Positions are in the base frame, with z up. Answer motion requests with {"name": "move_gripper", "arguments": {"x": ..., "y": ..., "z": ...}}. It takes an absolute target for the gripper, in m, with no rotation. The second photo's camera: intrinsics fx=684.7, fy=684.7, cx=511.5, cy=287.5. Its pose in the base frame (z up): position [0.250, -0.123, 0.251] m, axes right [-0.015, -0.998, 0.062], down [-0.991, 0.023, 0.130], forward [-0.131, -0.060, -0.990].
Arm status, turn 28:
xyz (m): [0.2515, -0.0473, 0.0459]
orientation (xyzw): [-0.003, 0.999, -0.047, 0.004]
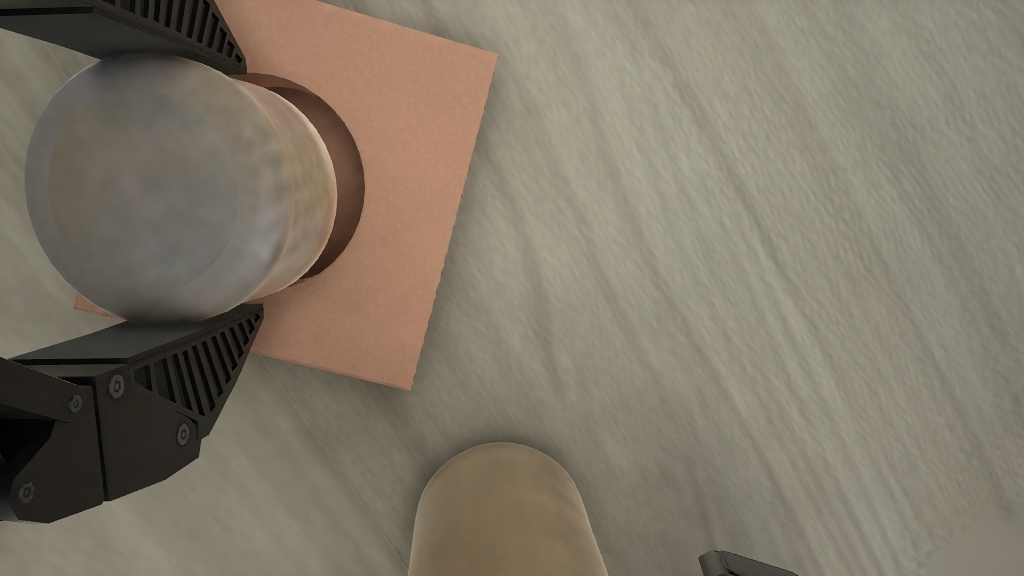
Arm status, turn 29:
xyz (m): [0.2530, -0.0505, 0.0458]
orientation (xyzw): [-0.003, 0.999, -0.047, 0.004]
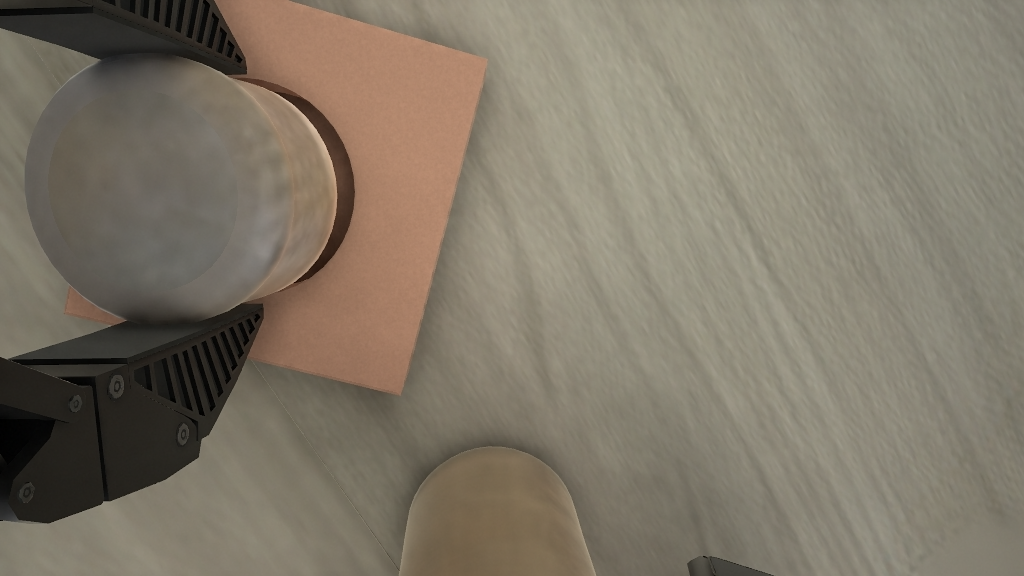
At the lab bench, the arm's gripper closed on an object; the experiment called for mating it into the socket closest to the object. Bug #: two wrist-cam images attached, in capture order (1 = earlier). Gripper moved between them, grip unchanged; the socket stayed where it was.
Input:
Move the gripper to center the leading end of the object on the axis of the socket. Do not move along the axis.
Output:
{"name": "move_gripper", "arguments": {"x": 0.2541, "y": -0.0514, "z": 0.0458}}
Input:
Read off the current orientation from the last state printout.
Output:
[-0.003, 0.999, -0.047, 0.004]
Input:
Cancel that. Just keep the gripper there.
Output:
{"name": "move_gripper", "arguments": {"x": 0.2530, "y": -0.0505, "z": 0.0458}}
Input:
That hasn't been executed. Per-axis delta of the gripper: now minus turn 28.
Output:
[0.0015, -0.0032, -0.0001]
